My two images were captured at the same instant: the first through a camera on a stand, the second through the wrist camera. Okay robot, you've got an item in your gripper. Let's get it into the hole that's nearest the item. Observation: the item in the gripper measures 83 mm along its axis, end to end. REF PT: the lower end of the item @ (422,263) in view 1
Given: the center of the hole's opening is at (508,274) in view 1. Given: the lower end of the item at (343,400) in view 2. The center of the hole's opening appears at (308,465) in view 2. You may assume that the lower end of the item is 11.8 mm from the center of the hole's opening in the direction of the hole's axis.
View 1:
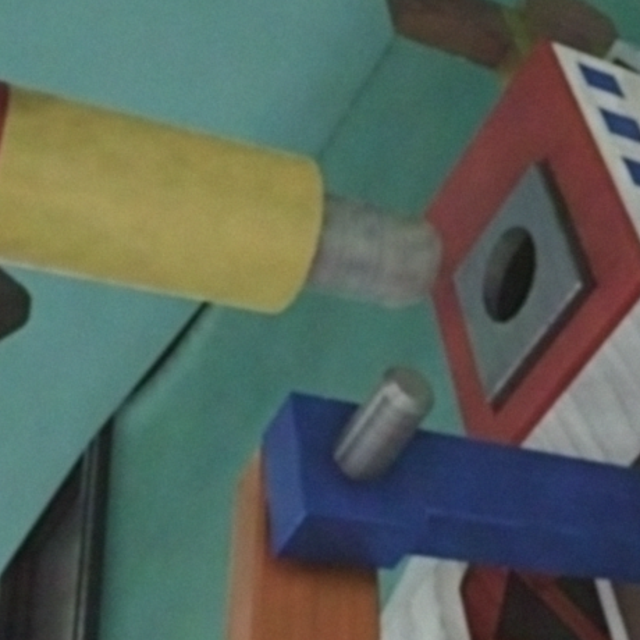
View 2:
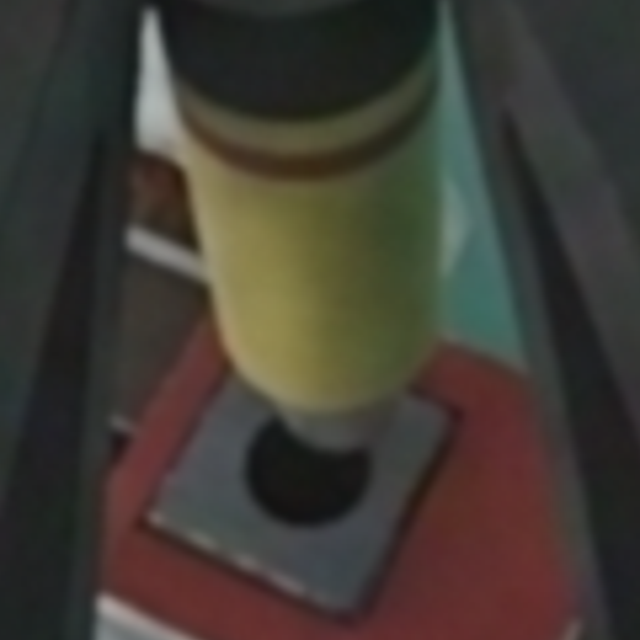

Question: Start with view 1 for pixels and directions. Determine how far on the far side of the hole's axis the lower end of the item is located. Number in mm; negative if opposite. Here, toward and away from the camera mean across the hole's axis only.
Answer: 4.9
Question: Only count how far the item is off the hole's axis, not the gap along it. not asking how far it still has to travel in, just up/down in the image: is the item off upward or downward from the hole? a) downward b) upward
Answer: a
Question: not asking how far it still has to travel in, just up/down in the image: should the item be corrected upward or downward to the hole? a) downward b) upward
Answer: b
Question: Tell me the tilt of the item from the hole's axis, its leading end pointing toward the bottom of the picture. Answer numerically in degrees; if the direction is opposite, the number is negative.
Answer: -2
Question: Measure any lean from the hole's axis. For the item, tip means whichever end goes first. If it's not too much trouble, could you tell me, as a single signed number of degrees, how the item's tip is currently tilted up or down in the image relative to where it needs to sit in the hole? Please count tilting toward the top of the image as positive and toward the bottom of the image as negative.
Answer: +2°
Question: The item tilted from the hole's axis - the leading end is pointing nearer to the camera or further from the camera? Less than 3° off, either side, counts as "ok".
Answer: ok
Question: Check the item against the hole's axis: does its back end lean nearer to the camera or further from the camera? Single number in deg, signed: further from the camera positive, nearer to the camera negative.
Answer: 0
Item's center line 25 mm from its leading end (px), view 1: (263,228)
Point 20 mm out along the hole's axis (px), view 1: (389,243)
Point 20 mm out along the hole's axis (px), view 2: (297,393)
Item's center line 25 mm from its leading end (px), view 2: (330,289)
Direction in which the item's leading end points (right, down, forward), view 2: [0.01, 0.59, 0.81]
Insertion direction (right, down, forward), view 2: [0.00, 0.57, 0.82]
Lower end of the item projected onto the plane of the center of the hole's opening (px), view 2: (347,442)
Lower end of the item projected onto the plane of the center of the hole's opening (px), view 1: (489,281)
